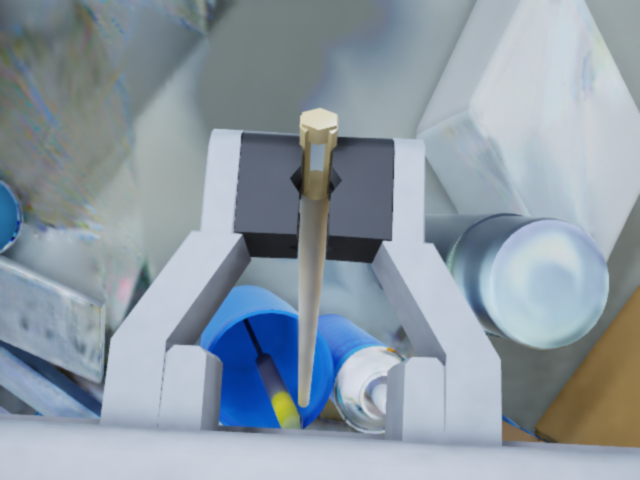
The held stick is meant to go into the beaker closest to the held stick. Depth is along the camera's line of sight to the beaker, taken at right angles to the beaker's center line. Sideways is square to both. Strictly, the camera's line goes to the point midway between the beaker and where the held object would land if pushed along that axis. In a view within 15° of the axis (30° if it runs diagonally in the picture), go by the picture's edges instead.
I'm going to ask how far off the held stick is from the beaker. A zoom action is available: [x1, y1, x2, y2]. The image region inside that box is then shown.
[190, 160, 510, 480]
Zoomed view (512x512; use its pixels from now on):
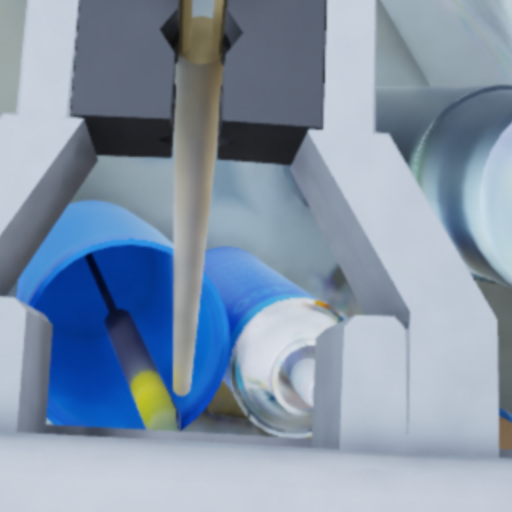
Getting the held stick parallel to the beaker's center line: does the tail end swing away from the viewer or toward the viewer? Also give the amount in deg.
25 deg away
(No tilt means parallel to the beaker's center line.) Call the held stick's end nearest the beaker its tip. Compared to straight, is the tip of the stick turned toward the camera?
No
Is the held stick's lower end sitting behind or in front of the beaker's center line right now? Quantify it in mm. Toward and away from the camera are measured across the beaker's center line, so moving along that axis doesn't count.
15.9 mm behind
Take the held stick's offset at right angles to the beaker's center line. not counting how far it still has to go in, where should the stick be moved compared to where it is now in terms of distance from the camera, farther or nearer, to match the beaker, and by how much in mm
nearer, 15.9 mm
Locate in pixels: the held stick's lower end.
[181, 387]
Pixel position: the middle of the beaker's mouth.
[126, 344]
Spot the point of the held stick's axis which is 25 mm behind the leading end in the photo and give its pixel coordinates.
[182, 375]
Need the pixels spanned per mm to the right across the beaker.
2.9
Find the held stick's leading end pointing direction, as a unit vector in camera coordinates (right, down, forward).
[-0.03, 0.37, 0.93]
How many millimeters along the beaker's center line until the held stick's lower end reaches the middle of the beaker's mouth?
Hard to tell from nearly end-on: probably 16 to 56 mm. A side view would settle it.
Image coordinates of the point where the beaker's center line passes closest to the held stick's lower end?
[134, 360]
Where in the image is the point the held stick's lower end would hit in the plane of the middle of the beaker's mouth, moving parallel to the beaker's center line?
[171, 369]
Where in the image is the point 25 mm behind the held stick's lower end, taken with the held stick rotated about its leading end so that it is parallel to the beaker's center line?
[194, 408]
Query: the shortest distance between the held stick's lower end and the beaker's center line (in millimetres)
18.4
